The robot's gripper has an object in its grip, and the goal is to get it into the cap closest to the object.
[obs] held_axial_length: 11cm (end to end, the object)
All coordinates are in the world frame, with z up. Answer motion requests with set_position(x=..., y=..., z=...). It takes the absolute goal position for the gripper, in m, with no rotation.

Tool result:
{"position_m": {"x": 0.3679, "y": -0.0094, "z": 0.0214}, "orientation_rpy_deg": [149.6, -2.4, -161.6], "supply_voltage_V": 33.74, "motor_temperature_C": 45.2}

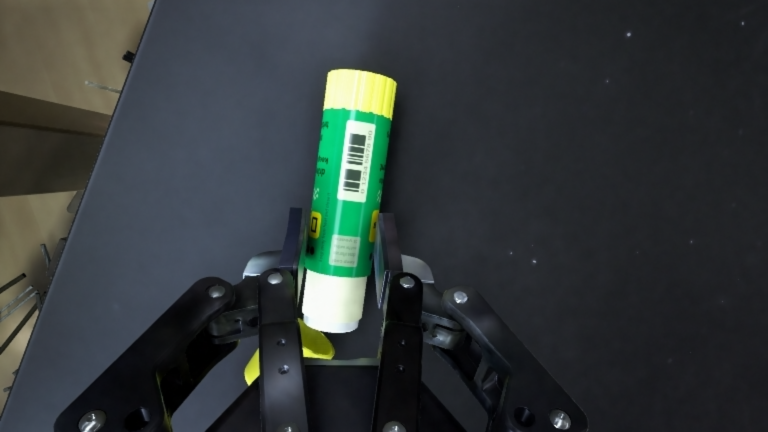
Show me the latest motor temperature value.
45.2 C
